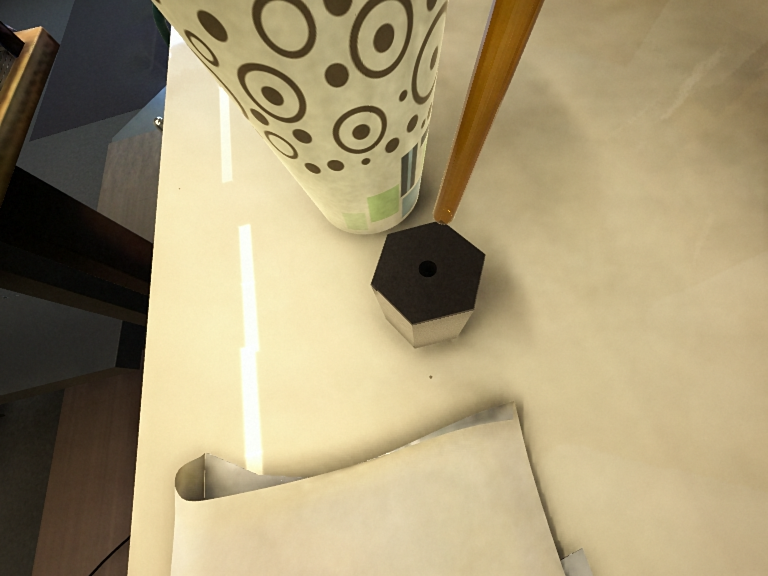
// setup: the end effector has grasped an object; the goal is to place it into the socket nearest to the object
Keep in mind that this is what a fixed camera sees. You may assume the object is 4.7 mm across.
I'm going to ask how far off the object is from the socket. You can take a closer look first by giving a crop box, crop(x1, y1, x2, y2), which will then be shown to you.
crop(340, 90, 570, 320)
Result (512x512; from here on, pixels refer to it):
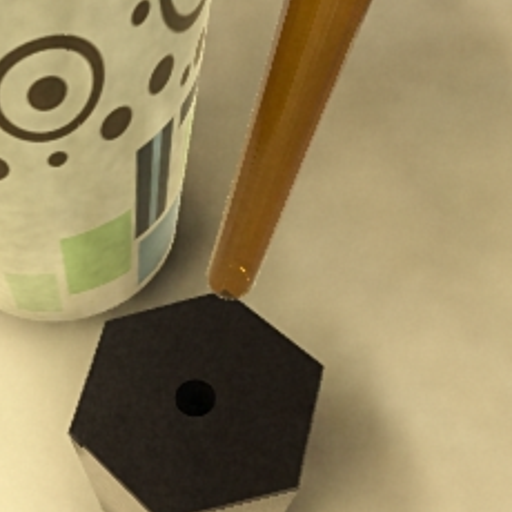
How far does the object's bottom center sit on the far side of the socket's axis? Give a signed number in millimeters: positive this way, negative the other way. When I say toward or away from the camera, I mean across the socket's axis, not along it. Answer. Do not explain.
-0.6
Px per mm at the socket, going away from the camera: 6.4
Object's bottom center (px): (229, 282)
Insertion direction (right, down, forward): [0.12, 0.35, 0.93]
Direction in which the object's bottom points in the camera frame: [0.00, 0.34, 0.94]
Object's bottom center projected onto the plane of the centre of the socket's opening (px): (213, 403)
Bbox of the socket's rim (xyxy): [174, 379, 216, 416]
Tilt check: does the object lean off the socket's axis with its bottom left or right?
Left
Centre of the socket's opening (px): (195, 397)
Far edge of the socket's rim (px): (197, 379)
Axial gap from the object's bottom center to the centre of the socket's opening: 29.1 mm
